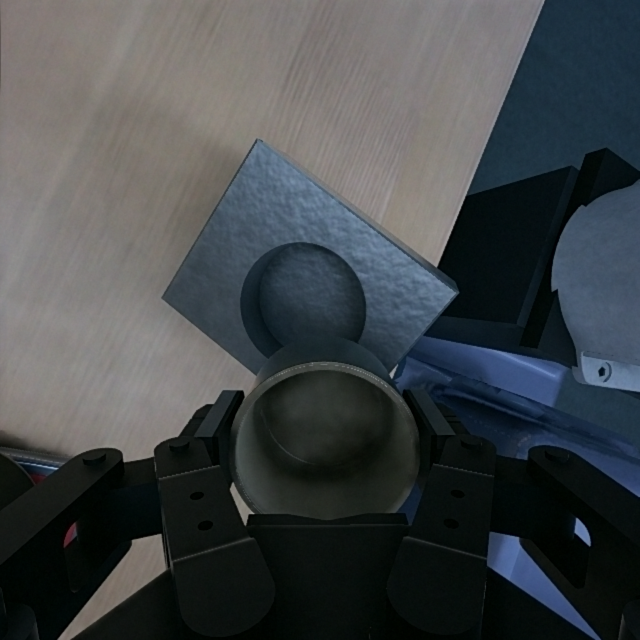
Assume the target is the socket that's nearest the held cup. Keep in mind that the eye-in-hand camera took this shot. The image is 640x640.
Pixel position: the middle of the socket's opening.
[301, 308]
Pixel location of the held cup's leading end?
[323, 406]
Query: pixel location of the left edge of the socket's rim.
[240, 306]
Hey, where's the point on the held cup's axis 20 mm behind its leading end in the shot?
[323, 428]
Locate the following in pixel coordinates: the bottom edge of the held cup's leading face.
[323, 474]
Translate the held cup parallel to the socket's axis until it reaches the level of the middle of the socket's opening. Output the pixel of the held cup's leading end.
[340, 379]
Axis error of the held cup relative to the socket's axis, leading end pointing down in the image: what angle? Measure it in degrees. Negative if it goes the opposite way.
1.3
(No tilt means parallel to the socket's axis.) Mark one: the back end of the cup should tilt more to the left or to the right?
left
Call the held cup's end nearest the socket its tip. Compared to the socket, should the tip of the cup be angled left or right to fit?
Right.
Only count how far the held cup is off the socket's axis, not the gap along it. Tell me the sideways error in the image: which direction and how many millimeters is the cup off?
Right, 18 mm
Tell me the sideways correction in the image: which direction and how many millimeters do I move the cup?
Left, 18 mm
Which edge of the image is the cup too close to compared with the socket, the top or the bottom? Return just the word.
bottom
